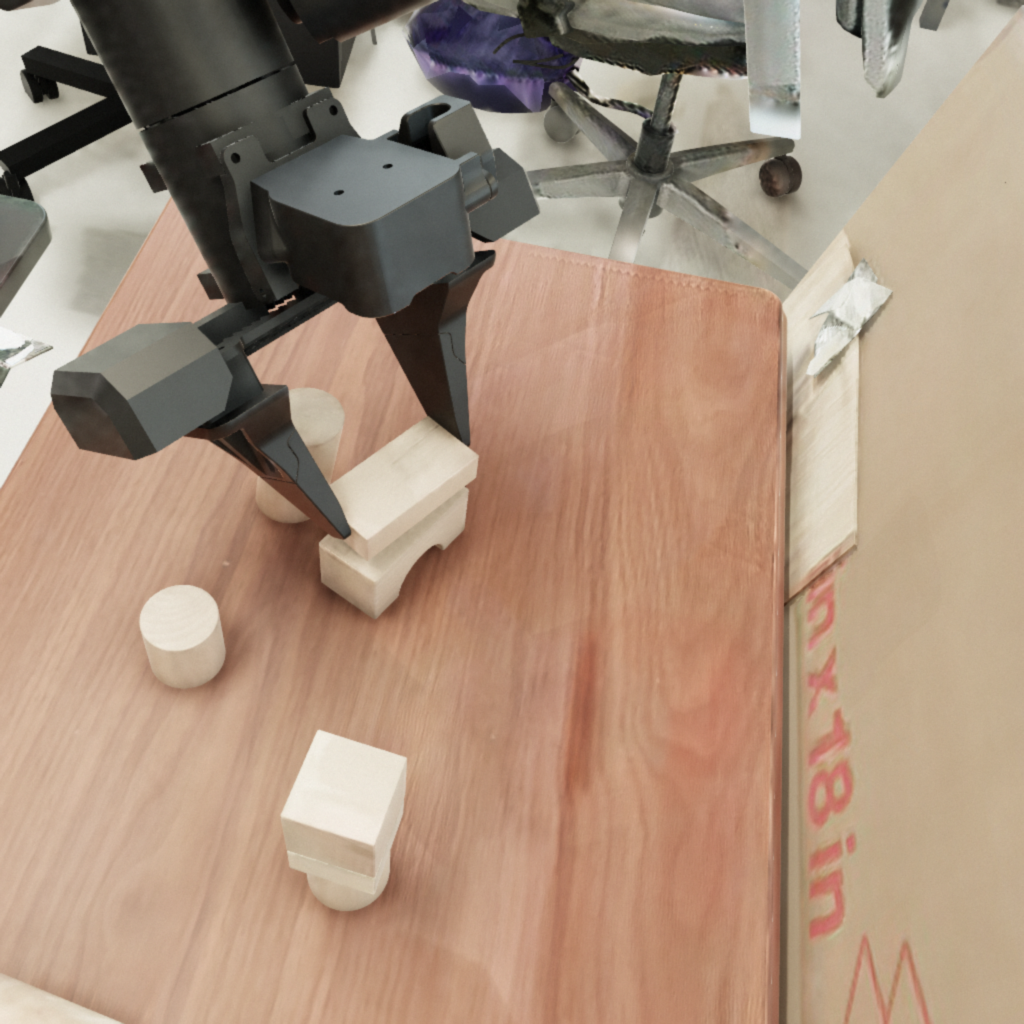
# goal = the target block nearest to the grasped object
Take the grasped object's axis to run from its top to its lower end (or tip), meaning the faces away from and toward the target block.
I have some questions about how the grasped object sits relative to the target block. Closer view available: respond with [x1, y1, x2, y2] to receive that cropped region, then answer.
[260, 380, 530, 650]
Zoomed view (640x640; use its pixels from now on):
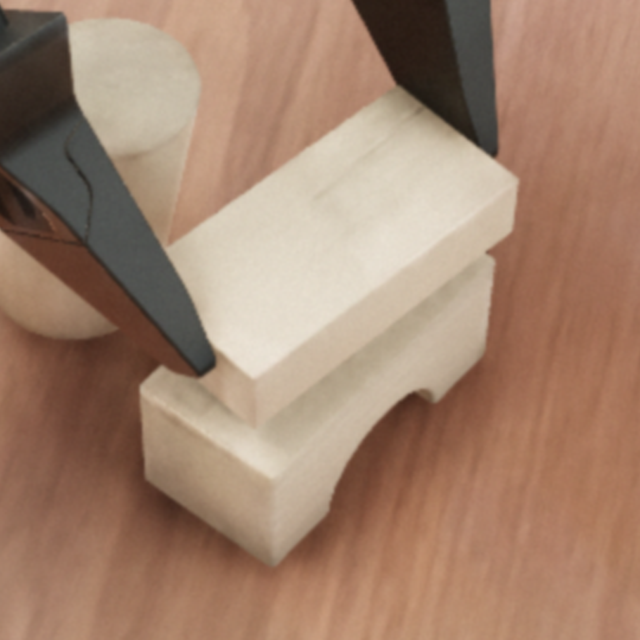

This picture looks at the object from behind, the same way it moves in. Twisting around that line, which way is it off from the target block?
Clockwise.

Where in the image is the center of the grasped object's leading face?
(327, 277)

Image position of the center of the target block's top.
(322, 319)

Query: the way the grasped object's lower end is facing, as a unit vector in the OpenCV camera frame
[-0.09, 0.60, 0.79]

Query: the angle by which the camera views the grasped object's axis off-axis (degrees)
38°

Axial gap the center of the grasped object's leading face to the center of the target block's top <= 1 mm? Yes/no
No

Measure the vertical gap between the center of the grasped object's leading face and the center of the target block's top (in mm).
11.8 mm

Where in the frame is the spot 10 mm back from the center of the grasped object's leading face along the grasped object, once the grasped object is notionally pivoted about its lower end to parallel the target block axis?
(328, 240)

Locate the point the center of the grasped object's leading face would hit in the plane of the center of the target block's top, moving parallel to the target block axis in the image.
(326, 319)
